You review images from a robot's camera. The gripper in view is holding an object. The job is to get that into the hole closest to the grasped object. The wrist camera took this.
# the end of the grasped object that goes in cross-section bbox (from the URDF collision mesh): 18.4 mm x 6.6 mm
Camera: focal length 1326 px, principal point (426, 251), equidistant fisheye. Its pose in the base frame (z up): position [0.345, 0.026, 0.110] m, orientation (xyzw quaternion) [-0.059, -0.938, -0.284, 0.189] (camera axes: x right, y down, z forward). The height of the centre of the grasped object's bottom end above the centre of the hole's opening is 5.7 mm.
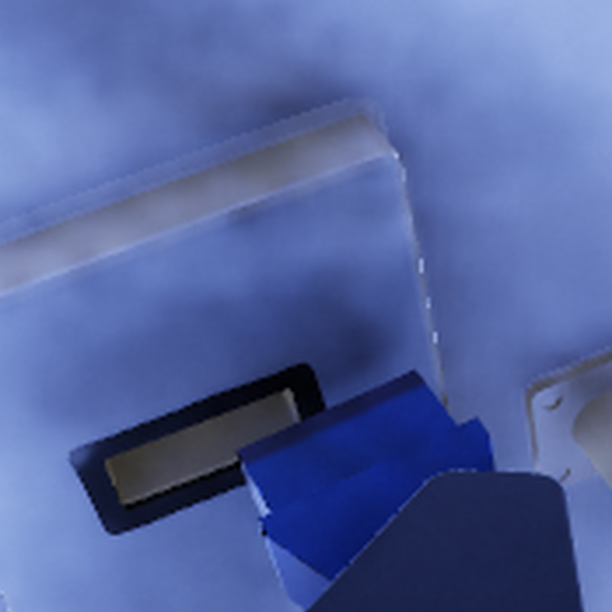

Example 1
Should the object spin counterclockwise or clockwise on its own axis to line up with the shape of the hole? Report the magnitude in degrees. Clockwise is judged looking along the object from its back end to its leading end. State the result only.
0°
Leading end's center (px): (333, 432)
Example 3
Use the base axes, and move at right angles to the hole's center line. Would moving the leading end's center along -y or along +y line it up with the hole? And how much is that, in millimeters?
3 mm +y
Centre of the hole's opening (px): (207, 450)
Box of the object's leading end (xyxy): [235, 368, 425, 495]
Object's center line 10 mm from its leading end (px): (379, 505)
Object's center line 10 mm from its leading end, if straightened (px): (371, 502)
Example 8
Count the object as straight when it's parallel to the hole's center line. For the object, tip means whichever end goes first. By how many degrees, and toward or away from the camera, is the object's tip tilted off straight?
5 degrees, toward the camera.
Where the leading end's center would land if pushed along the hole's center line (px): (313, 396)
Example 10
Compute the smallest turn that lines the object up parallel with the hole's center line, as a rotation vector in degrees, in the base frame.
[4, 4, 0]
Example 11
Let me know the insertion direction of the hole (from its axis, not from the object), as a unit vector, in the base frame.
[0.00, 0.00, -1.00]
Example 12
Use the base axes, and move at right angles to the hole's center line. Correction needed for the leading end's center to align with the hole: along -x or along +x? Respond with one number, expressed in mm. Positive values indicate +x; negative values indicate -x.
+11
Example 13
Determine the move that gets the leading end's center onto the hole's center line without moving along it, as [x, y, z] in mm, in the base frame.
[11.1, 3.3, 0.0]
